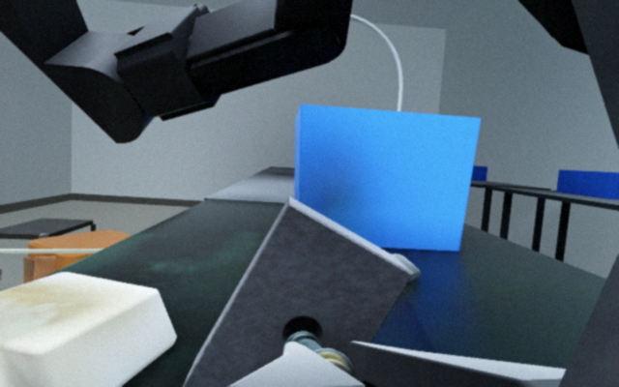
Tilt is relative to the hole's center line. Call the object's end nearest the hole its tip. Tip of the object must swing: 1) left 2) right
2
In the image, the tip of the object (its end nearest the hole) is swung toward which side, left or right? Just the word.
left
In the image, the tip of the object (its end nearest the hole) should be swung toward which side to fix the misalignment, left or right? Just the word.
right
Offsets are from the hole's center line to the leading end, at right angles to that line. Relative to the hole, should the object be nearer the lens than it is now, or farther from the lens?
Nearer
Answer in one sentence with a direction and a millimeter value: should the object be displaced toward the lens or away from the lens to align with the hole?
It should be displaced 2.4 mm toward the lens.
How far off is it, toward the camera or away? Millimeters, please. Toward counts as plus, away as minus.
-2.4 mm
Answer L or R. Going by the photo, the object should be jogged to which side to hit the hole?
R
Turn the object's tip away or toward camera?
toward
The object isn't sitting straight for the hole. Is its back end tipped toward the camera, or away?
Toward
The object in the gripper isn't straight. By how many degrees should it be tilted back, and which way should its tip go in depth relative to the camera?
9°, tip toward the camera
